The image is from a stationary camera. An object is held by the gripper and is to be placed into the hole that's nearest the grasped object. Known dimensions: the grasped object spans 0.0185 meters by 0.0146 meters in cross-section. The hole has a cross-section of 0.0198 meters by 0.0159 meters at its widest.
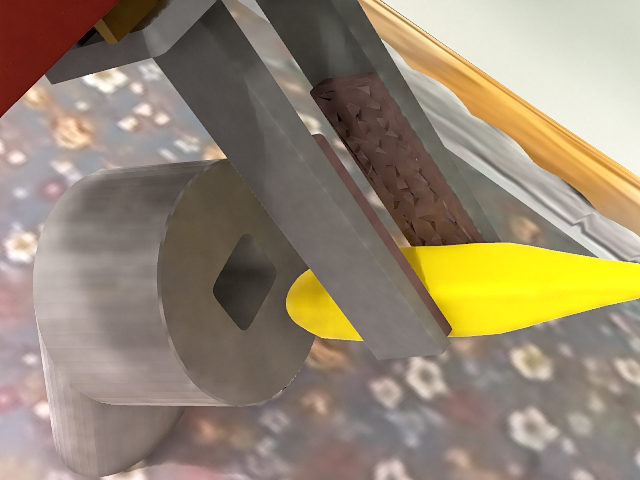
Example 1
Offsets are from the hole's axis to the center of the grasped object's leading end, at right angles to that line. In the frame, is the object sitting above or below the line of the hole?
Below
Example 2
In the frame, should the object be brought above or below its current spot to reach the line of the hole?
Above
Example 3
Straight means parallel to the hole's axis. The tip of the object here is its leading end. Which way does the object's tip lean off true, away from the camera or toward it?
Away
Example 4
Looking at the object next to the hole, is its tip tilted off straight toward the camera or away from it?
Its tip is tilted off away from the camera.
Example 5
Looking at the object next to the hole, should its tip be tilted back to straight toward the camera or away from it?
Its tip should be tilted back toward the camera.
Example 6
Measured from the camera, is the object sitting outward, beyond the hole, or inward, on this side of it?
Outward
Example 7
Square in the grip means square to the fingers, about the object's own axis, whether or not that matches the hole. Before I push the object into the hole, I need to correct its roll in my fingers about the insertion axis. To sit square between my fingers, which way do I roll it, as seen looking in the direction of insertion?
Clockwise
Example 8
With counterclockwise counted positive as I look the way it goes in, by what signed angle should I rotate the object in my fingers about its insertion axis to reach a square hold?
-3°
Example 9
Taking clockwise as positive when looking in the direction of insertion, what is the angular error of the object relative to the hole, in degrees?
6°
